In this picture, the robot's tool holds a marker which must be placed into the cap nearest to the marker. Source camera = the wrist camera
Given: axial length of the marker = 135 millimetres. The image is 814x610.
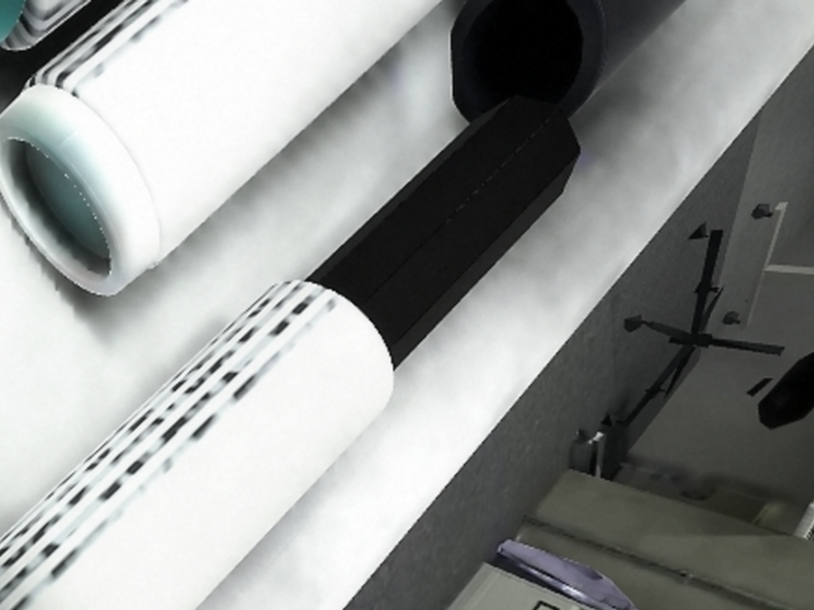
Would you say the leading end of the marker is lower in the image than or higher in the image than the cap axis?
Lower
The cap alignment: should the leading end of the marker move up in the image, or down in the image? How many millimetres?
Up, 9 mm
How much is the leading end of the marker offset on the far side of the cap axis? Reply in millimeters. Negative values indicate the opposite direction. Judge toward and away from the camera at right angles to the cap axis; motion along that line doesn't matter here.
-3
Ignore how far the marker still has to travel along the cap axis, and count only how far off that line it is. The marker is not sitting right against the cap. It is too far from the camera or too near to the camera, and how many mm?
Too near to the camera, by 3 mm.
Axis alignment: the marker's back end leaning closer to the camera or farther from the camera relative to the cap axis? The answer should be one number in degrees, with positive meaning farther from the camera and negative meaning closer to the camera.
-1
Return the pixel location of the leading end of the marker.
(517, 156)
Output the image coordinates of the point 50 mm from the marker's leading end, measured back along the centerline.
(249, 422)
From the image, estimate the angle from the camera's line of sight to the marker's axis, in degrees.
36°
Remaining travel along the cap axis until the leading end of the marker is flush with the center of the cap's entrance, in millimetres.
14 mm
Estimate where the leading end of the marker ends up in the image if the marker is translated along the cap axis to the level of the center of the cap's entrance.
(580, 96)
